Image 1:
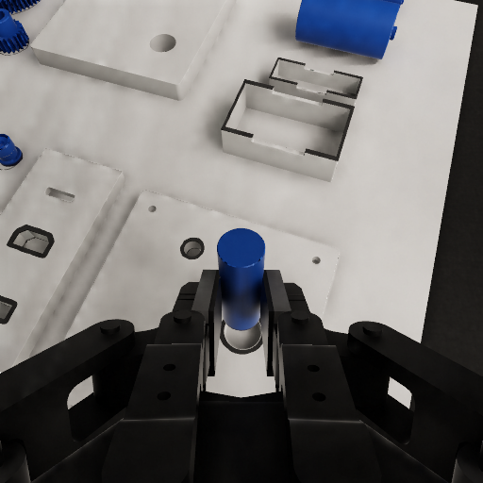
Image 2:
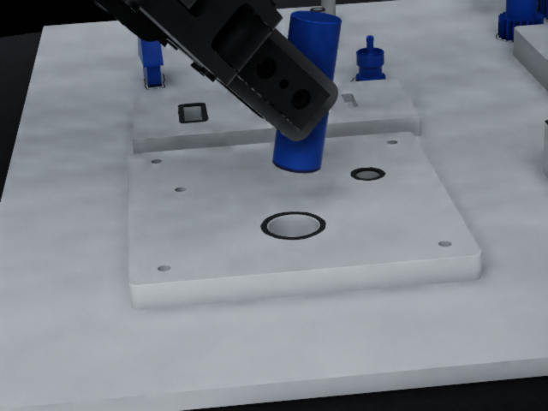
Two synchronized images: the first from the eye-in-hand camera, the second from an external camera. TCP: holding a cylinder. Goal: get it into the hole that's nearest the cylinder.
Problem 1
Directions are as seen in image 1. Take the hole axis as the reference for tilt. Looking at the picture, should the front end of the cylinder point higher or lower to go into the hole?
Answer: higher

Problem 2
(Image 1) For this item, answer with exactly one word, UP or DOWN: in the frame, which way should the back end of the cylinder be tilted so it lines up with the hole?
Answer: DOWN

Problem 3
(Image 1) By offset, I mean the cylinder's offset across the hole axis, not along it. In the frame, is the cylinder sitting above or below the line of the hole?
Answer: Above

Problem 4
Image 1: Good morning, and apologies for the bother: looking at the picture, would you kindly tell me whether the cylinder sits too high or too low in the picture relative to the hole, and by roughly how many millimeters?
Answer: Too high, by 2.2 mm
